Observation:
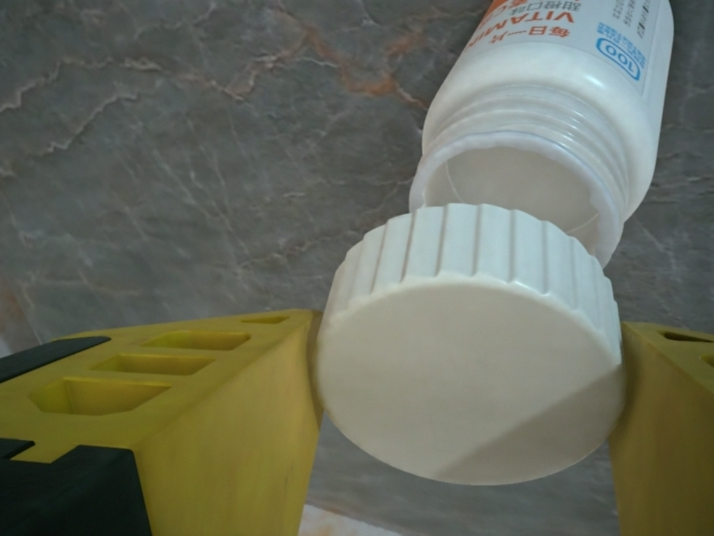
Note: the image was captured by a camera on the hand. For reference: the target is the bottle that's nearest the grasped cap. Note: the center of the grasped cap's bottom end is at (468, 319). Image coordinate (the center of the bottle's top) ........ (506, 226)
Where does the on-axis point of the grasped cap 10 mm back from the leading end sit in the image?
(464, 369)

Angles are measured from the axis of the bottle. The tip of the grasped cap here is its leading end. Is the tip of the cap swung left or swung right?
It's swung left.

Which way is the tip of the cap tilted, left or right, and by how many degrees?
Left, 10 degrees

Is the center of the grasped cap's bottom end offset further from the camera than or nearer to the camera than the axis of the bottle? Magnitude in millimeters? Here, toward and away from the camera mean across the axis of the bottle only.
0 mm

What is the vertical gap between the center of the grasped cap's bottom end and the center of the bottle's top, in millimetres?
24 mm

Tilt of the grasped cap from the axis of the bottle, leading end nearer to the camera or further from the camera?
further

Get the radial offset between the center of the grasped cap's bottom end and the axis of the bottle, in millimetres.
1 mm
